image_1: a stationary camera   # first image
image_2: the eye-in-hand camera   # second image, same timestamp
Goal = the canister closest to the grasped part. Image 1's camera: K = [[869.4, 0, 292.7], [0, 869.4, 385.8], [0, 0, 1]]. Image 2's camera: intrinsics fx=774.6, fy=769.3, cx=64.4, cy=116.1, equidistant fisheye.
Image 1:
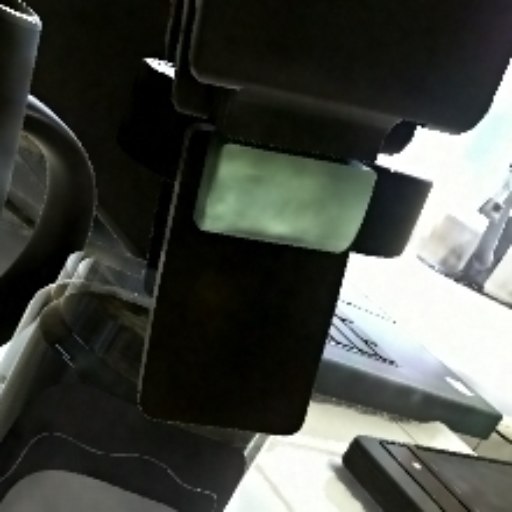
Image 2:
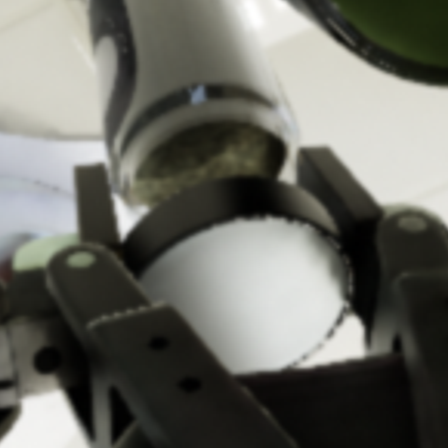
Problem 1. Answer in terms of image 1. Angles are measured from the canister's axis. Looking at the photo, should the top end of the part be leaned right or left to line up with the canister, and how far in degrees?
Right, 9.1°
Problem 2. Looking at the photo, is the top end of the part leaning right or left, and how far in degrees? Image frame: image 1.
Left, 9.1°
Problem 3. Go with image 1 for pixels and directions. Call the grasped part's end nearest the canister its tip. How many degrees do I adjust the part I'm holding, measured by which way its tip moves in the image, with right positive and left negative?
-9.1°
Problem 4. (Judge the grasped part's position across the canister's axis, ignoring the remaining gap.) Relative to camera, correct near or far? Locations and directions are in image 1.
Far
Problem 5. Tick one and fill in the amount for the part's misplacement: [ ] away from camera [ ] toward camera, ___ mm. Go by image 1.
Toward camera, 2 mm
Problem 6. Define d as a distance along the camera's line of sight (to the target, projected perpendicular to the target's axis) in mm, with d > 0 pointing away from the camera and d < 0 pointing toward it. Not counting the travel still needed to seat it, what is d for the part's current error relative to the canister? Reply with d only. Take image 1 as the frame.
-2
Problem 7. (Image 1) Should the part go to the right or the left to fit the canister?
It should go to the left.
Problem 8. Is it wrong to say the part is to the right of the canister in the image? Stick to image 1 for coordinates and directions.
No
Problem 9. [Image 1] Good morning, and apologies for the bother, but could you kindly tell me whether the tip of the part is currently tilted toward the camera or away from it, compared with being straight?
Away
